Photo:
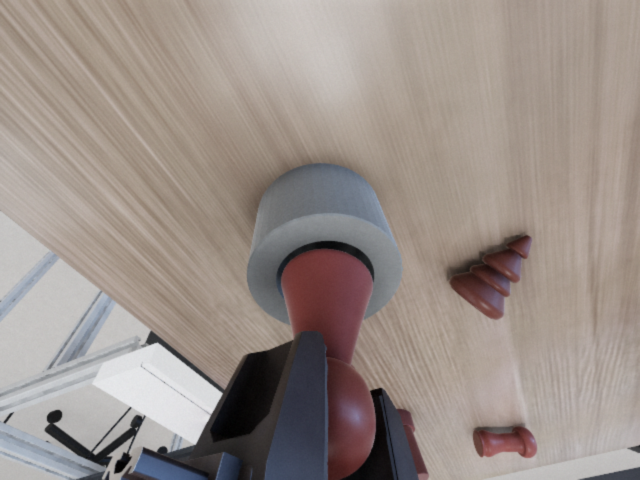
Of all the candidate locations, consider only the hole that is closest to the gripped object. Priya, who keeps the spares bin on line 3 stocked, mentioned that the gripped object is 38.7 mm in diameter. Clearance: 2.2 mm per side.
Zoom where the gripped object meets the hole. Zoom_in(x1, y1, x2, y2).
zoom_in(250, 190, 430, 370)
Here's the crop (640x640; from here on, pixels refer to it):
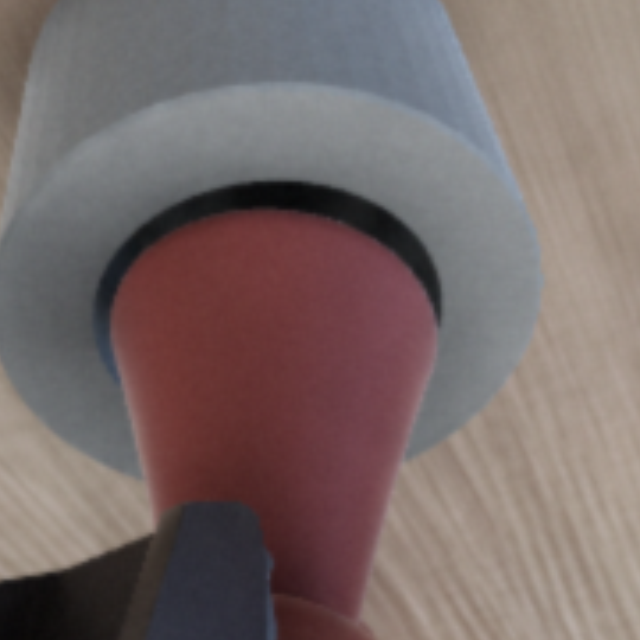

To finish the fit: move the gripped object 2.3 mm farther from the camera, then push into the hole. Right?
Not yet. Swing the gripped object's rear end 7.5 deg right, pivoting on its leading end. Then make that move, and slide it straight in.
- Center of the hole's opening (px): (268, 321)
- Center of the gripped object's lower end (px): (273, 325)
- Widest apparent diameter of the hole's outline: 350 px
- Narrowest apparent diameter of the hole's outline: 257 px
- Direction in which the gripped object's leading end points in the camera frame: [0.07, -0.61, 0.79]
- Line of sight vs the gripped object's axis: 45.1 deg
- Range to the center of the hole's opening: 14.6 cm
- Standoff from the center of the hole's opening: 3.2 mm
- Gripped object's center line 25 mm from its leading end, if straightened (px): (291, 491)
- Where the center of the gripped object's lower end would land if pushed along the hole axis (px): (271, 307)
